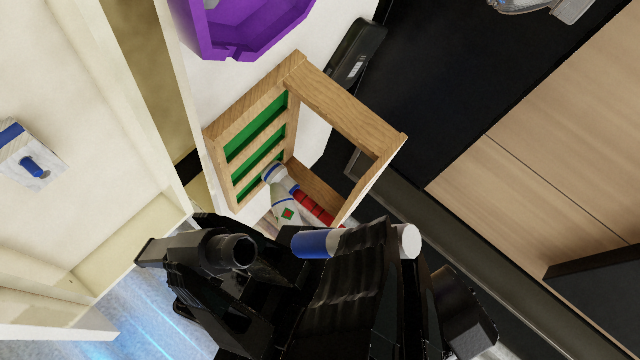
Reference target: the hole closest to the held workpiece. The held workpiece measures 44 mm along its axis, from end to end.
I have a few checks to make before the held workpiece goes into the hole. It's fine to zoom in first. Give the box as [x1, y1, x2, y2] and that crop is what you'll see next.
[190, 200, 350, 360]
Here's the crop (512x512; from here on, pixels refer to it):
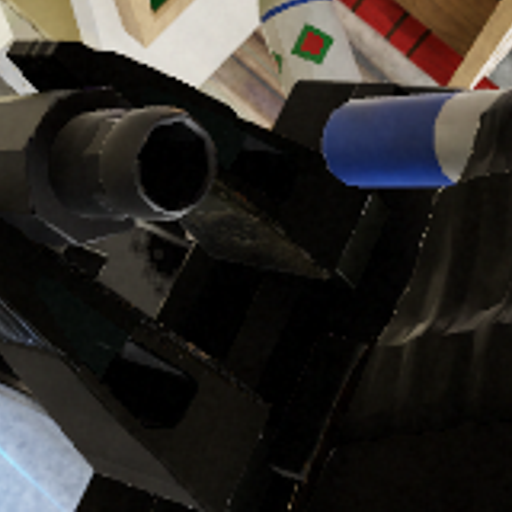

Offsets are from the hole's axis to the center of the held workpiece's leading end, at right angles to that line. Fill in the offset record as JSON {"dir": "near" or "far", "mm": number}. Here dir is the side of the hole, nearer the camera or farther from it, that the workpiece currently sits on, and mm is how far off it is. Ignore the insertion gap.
{"dir": "near", "mm": 2.0}

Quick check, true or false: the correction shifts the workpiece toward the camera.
False

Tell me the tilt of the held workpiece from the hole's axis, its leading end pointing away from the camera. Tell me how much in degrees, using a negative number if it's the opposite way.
+1.4

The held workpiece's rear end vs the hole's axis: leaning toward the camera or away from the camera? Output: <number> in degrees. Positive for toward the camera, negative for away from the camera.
+1.4

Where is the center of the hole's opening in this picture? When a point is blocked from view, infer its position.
(176, 162)

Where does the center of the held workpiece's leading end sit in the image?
(350, 143)

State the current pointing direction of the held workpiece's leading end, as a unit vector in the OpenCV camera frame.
[-0.68, 0.14, 0.72]

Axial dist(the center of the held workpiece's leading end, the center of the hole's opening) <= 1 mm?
No

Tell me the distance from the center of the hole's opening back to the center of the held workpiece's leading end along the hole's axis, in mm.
34.9 mm

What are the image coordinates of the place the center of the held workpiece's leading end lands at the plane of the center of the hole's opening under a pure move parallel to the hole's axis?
(162, 149)

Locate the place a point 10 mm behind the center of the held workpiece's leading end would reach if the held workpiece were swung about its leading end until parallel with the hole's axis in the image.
(418, 140)
